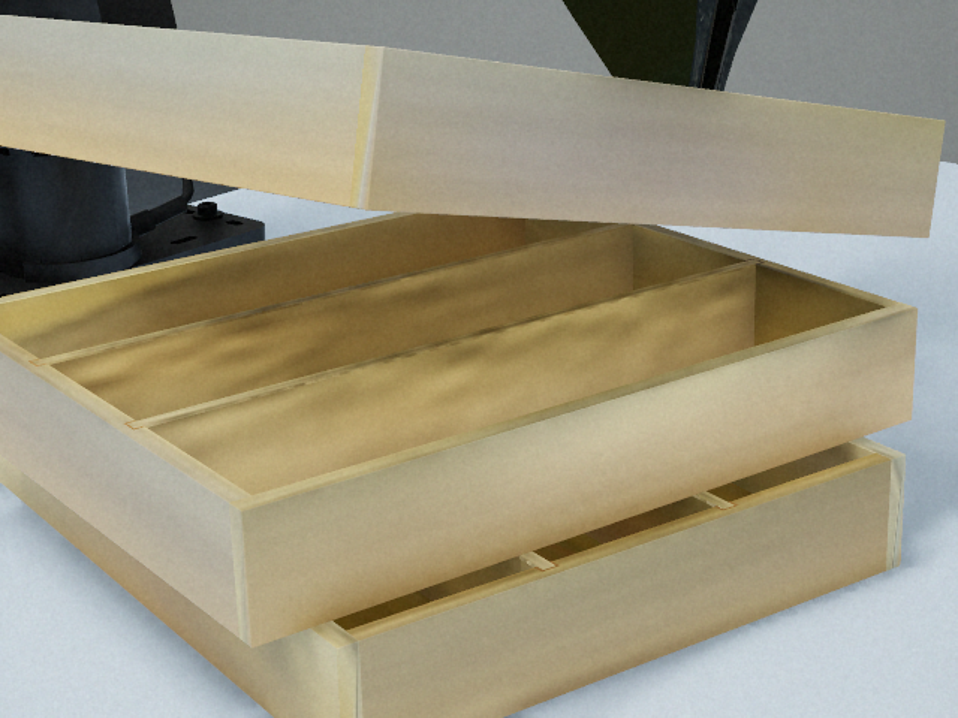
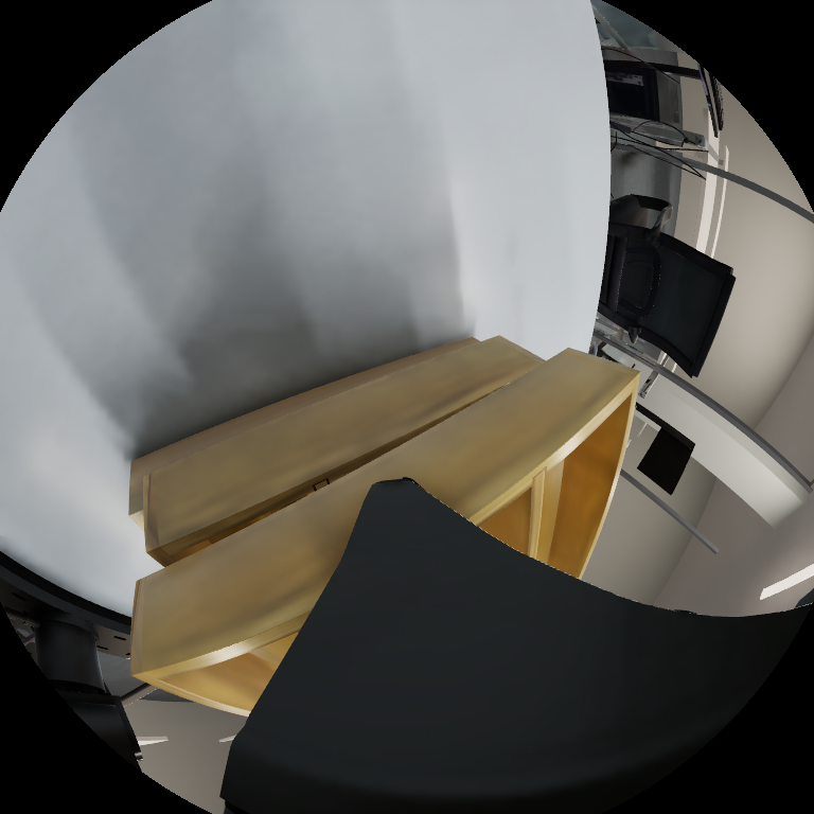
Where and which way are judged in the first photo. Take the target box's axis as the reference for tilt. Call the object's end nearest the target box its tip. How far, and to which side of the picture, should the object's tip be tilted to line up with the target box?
8° to the right
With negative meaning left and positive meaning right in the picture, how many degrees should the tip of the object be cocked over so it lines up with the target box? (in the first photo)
8°
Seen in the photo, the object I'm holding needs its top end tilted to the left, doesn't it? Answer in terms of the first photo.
Yes
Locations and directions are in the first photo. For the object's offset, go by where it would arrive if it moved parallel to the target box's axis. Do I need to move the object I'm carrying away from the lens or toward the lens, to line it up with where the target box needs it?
I need to move it toward the lens.
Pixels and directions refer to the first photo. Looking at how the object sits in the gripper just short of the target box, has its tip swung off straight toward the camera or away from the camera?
Its tip has swung 12° toward the camera.
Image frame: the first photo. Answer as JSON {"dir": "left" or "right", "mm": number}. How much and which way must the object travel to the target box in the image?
{"dir": "left", "mm": 10.3}
